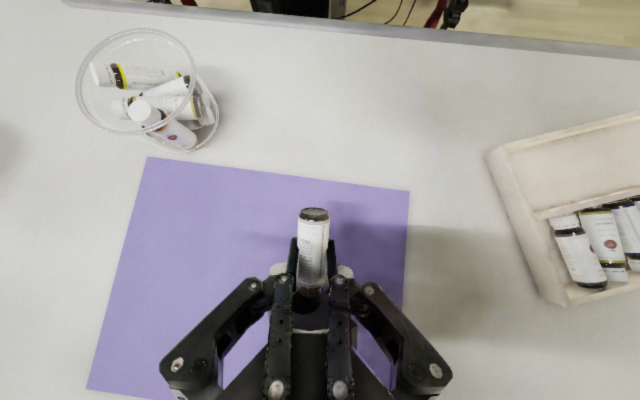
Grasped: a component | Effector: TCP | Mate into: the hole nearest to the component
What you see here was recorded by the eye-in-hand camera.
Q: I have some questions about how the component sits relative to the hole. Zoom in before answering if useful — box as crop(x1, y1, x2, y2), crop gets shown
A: crop(230, 190, 380, 340)
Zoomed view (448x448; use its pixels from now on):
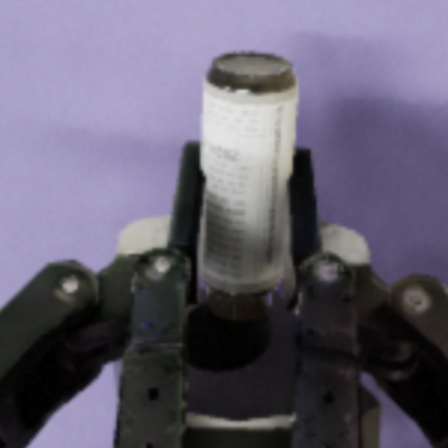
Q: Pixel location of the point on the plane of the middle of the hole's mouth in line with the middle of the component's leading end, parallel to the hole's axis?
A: [241, 332]
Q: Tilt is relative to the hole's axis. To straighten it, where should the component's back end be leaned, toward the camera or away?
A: It should be leaned toward the camera.
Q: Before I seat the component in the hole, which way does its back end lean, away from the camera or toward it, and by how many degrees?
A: Away from the camera, by 3 degrees.
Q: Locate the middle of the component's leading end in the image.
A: [239, 298]
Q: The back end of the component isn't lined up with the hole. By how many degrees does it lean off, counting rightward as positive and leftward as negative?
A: +6°
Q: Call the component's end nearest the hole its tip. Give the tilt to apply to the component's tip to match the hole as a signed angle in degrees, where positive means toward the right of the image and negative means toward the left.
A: +6°
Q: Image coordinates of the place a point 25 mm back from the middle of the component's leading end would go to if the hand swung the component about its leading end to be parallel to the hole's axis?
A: [234, 223]
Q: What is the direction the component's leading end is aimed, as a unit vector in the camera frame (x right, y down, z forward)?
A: [-0.06, 0.97, 0.25]
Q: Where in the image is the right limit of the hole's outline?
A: [271, 327]
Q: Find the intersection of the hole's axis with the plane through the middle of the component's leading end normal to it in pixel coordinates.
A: [221, 299]
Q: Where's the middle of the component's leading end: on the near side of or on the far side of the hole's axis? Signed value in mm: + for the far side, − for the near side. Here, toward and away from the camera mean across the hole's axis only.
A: -0.6
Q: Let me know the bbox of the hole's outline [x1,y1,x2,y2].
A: [175, 298, 271, 372]
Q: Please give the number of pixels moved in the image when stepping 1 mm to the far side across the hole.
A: 2.6
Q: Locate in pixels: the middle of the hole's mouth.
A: [223, 332]
